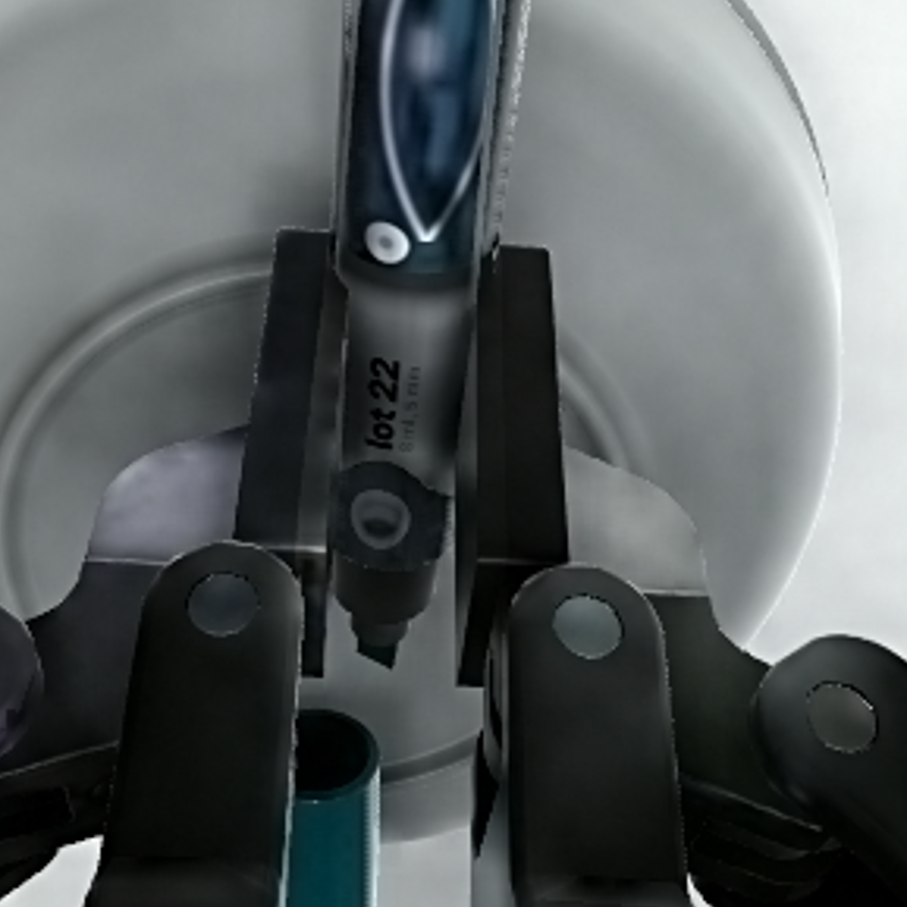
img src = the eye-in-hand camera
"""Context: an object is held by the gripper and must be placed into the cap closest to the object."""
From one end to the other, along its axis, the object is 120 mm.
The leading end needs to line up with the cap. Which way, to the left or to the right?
Left
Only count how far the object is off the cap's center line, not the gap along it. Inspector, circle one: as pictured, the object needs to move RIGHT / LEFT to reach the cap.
Left
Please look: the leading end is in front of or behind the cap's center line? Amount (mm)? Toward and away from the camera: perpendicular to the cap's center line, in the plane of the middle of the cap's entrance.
0 mm
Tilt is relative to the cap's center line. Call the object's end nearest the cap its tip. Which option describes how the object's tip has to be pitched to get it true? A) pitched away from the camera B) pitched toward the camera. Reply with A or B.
B
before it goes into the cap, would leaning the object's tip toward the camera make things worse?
no
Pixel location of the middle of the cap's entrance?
(315,751)
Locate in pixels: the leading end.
(383,656)
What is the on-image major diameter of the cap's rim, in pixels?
108 px
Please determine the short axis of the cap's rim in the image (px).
77 px
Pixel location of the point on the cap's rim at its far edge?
(319,714)
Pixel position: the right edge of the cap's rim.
(369,754)
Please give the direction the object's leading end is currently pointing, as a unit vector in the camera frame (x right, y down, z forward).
[-0.08, 0.81, 0.57]
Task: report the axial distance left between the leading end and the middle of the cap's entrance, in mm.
16 mm
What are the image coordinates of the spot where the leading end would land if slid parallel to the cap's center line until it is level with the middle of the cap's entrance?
(374,756)
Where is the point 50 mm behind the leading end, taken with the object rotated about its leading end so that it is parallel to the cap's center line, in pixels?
(415,284)
